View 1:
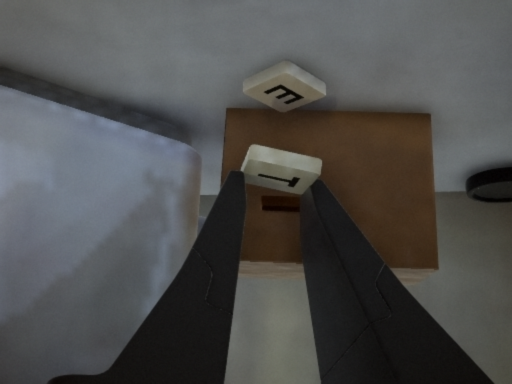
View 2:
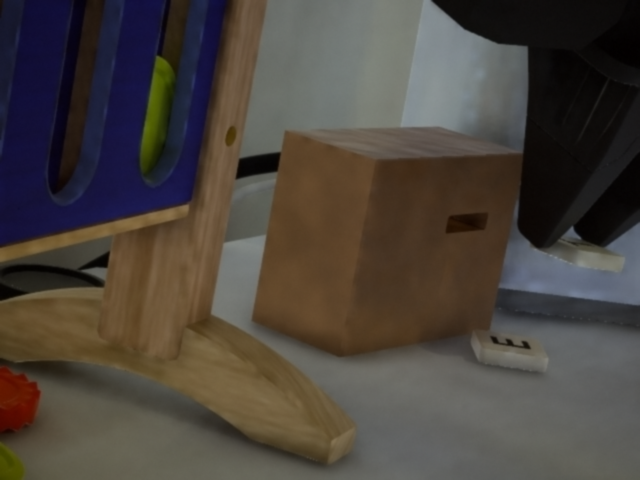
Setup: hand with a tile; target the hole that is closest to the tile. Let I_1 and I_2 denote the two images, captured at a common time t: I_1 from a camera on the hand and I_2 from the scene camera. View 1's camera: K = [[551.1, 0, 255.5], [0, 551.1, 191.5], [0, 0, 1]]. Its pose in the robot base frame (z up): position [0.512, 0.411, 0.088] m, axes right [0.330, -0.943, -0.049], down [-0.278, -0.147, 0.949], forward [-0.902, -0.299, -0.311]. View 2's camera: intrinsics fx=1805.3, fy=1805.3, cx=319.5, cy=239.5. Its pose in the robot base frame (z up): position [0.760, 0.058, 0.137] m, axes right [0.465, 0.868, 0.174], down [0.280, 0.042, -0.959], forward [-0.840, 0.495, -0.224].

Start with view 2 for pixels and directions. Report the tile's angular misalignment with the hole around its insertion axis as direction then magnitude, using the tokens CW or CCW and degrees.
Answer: CW 6.5
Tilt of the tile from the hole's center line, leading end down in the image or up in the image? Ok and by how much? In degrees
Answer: Up, 2.2°
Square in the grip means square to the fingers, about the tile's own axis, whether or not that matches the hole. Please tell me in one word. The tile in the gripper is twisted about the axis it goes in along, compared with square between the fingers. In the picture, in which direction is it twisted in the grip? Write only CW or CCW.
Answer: CW
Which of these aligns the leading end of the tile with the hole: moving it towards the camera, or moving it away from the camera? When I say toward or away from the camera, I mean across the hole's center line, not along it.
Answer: Towards
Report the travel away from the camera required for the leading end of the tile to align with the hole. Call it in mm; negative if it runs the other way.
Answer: -5.2
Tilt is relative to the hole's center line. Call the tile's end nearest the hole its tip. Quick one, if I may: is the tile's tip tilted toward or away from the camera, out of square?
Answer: Away
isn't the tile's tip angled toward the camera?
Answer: no
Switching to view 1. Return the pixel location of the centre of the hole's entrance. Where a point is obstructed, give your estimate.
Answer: [290, 204]
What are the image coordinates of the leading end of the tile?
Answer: [272, 181]
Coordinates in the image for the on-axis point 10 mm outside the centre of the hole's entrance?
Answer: [290, 194]
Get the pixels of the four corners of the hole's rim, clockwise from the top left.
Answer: [260, 195], [320, 197], [320, 212], [259, 210]
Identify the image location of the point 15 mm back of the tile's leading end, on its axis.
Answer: [282, 164]
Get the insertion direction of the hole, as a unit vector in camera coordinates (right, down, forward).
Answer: [0.04, 0.31, 0.95]
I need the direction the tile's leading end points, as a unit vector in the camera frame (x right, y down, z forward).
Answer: [-0.16, 0.29, 0.94]
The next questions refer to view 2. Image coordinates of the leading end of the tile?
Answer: [552, 242]
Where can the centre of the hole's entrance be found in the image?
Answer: [467, 222]
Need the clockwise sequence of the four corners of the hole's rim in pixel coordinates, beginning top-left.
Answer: [448, 215], [488, 212], [485, 229], [445, 233]
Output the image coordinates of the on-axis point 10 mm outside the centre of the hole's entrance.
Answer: [496, 232]
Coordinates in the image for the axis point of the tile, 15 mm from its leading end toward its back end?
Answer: [591, 257]
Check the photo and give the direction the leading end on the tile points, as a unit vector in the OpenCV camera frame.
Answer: [-0.61, -0.27, 0.74]
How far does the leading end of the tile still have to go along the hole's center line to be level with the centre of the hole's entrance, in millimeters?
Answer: 24.8 mm
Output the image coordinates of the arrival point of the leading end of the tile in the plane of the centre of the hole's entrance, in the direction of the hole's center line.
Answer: [479, 217]
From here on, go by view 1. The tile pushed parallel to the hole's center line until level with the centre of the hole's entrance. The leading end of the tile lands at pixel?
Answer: [273, 206]
